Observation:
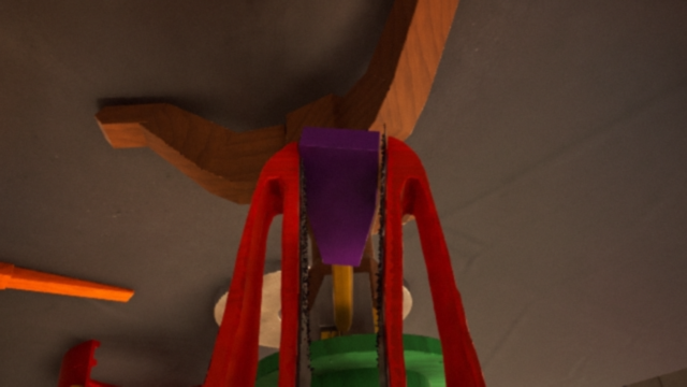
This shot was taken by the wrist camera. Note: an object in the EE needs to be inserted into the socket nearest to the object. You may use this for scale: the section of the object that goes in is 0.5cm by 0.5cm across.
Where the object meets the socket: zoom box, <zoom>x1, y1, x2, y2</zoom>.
<zoom>300, 250, 410, 360</zoom>
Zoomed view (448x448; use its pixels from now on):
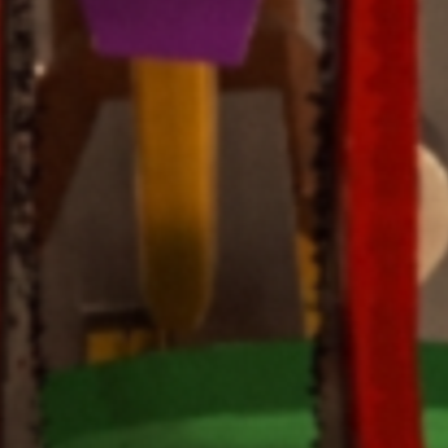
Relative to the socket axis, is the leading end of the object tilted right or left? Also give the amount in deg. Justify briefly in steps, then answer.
Leading end at [179, 305]
30 mm back along its center line: [174, 61]
If it were straight, that would be at [182, 117]
The difference has a component of 7.1 px left
At about 15.88 px/mm, that's 7.1 / 15.88 = 0.4 mm
Its rear end leans asin(0.4 / 30) = 1° that way, so its leading end points right
=> Right, 1°
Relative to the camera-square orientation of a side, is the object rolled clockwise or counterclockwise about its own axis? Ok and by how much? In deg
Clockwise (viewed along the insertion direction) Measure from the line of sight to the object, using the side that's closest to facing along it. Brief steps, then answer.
Across its leading end, its midline runs from [152, 303] to [205, 308]
Square to the camera, that would run from [152, 306] to [205, 305]
So it's rolled about 8° clockwise
=> Clockwise, 8°
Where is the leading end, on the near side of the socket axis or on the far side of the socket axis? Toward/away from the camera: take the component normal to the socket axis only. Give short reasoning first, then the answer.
Leading end at [179, 305], socket at [126, 345]
Gap along the axis ≈ 2.5 mm
Pushed straight in, it lands at [179, 318]
Its miss has a component of 26.1 px to the far side
Scale that way ≈ 13.13 px/mm
Offset = 26.1 / 13.13 = 2.0 mm
=> Far side
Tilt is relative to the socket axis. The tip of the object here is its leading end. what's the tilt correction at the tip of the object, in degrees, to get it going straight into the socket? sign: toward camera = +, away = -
-8°
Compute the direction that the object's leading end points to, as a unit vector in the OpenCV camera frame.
[0.01, 0.68, 0.74]
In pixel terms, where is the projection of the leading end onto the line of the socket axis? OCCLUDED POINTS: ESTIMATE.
[125, 332]
